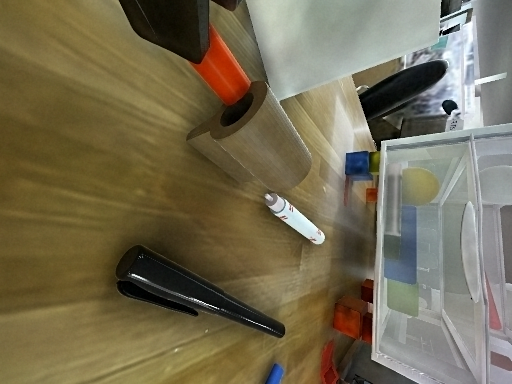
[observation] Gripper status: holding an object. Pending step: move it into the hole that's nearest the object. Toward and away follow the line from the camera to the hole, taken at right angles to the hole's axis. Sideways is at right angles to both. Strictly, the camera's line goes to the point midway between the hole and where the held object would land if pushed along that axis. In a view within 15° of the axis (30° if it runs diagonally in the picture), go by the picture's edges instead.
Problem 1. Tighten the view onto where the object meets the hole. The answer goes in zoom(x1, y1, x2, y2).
zoom(160, 30, 290, 160)
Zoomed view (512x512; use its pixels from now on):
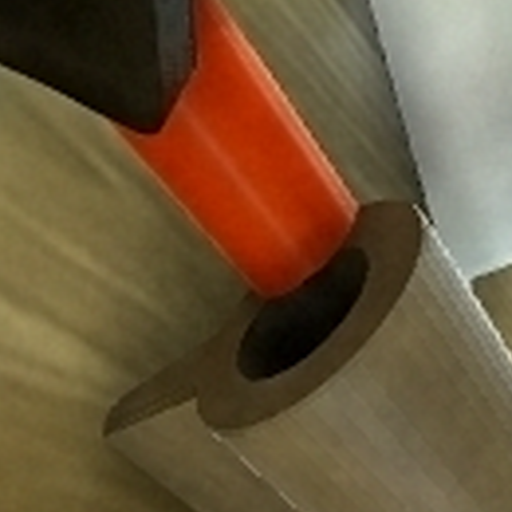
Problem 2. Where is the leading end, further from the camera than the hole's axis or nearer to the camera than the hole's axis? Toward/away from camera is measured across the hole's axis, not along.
Further
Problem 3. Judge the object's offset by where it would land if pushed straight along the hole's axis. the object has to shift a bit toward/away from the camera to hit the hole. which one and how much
toward, 11 mm
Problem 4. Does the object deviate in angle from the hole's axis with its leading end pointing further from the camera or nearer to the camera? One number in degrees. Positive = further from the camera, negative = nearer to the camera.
0
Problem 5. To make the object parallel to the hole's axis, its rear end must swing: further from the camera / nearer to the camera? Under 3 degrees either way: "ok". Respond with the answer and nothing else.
ok
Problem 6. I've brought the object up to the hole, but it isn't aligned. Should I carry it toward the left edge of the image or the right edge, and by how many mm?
The left edge, 5 mm
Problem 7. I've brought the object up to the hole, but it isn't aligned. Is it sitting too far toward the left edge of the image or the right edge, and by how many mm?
The right edge, 5 mm
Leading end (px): (306, 249)
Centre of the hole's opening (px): (299, 312)
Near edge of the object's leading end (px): (323, 267)
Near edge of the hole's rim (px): (322, 343)
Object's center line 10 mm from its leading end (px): (242, 166)
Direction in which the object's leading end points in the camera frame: [0.57, 0.46, 0.68]
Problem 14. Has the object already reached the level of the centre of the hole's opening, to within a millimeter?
Yes
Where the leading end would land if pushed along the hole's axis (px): (307, 250)
